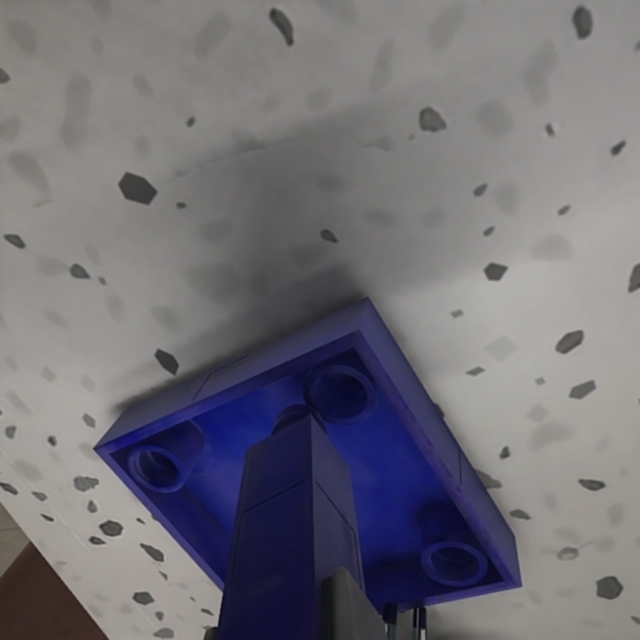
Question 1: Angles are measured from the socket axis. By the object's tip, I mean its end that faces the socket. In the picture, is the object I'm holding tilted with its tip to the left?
Yes
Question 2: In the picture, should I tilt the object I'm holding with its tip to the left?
No
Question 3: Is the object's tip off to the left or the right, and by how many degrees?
The left, 11°
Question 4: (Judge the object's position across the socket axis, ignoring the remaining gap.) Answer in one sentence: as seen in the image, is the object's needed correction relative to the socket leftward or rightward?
Its needed correction is rightward.
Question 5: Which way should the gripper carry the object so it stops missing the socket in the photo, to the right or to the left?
It should carry it to the right.
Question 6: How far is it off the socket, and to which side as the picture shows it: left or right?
13.2 mm to the left
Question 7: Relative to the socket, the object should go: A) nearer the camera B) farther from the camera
A
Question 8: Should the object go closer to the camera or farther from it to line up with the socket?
Closer
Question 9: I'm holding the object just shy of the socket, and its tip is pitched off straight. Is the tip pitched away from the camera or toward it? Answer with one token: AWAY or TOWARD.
AWAY
